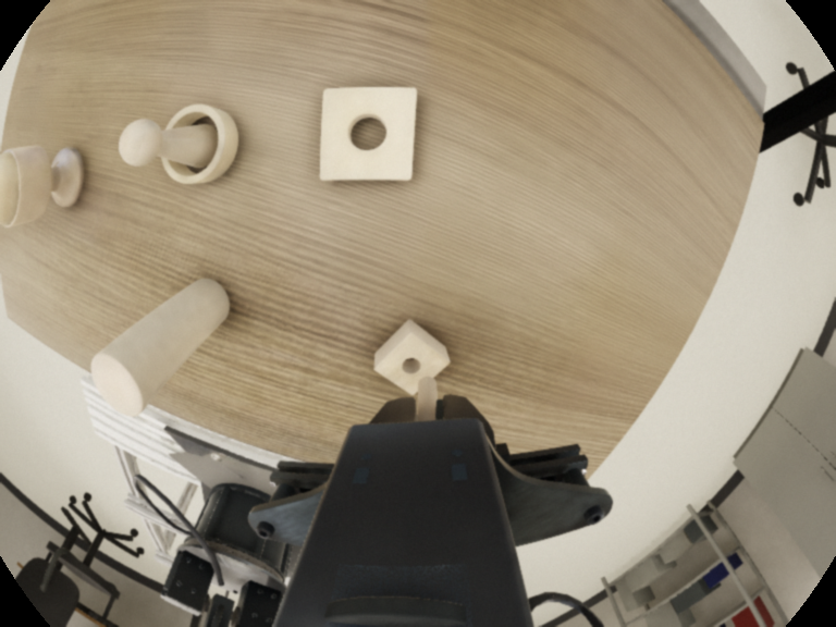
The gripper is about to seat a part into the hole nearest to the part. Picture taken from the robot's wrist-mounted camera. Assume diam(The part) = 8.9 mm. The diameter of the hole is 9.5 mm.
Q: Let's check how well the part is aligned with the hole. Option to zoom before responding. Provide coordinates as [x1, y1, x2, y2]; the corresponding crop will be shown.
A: [360, 320, 470, 430]
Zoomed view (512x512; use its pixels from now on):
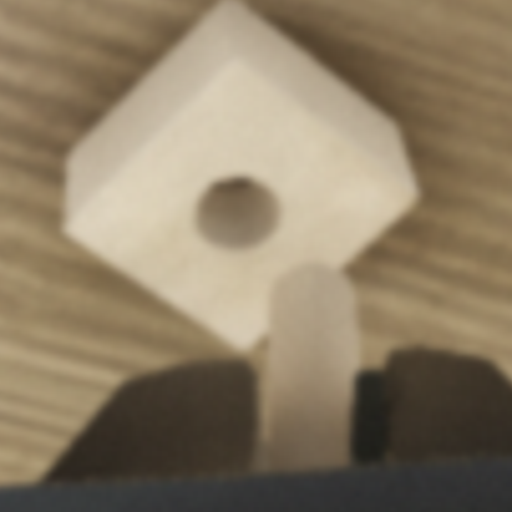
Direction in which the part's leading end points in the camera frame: [0.01, -0.40, 0.92]
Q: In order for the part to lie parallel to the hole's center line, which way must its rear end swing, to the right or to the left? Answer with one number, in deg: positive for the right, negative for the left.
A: +5.1
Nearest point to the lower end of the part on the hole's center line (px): [249, 314]
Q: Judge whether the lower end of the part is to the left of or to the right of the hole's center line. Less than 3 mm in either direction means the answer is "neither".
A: Right
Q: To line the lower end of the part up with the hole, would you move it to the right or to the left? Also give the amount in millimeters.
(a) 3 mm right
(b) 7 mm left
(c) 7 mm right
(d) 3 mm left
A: b
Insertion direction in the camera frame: [-0.08, -0.40, 0.92]
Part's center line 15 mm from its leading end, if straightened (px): [327, 383]
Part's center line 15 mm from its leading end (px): [313, 384]
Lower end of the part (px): [312, 294]
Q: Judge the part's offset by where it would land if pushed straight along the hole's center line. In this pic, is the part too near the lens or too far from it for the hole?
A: Too near
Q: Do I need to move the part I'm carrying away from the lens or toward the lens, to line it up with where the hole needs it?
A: I need to move it away from the lens.
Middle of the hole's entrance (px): [237, 216]
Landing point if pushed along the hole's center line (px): [295, 197]
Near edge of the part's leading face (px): [307, 259]
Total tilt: 5.1 degrees
